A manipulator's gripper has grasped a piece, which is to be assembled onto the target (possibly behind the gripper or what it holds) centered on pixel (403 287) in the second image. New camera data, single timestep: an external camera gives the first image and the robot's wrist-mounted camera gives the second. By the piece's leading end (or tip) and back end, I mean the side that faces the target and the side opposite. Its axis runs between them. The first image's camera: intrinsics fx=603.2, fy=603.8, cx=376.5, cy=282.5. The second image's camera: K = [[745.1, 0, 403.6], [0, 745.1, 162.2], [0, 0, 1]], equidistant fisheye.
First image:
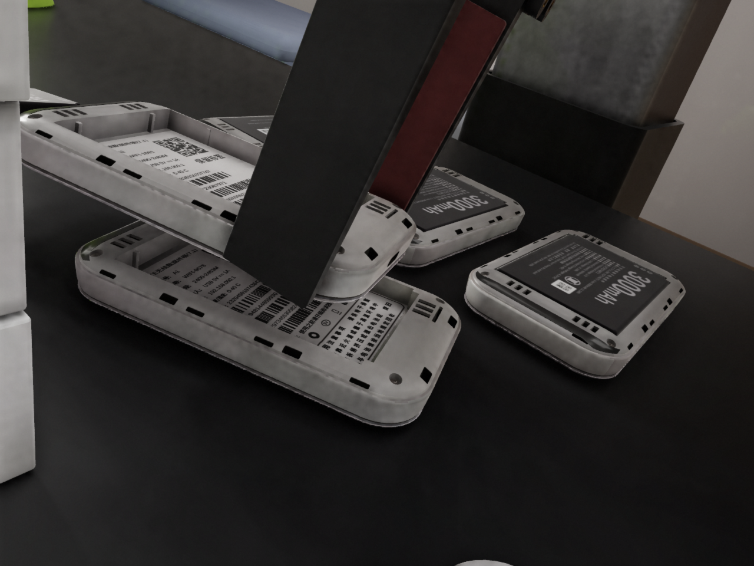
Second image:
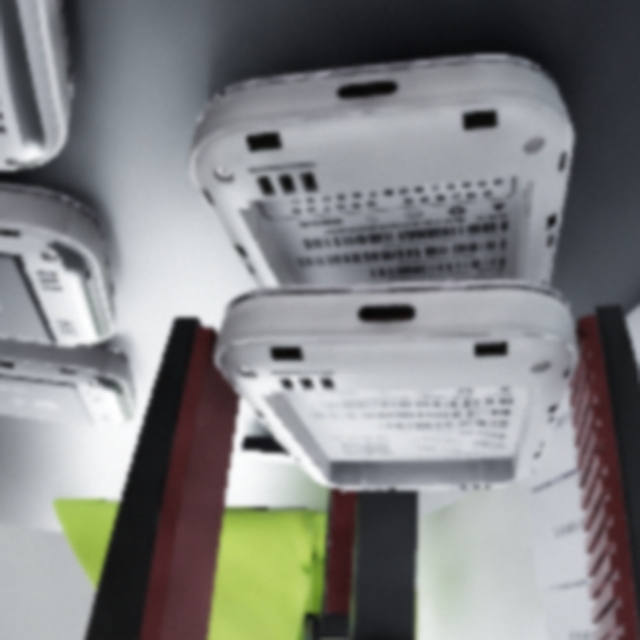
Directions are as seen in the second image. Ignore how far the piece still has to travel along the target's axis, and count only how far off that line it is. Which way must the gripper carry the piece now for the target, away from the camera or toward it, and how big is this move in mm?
Toward the camera, 23 mm.
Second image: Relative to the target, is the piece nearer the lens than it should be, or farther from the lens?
Farther
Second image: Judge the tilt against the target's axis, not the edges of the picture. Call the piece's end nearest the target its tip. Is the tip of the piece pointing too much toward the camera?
No
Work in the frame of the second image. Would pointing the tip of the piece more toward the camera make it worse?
No
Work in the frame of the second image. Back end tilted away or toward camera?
toward
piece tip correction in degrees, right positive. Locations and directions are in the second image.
-3
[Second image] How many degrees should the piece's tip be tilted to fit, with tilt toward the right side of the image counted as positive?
-3°
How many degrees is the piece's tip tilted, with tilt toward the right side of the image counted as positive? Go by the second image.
3°
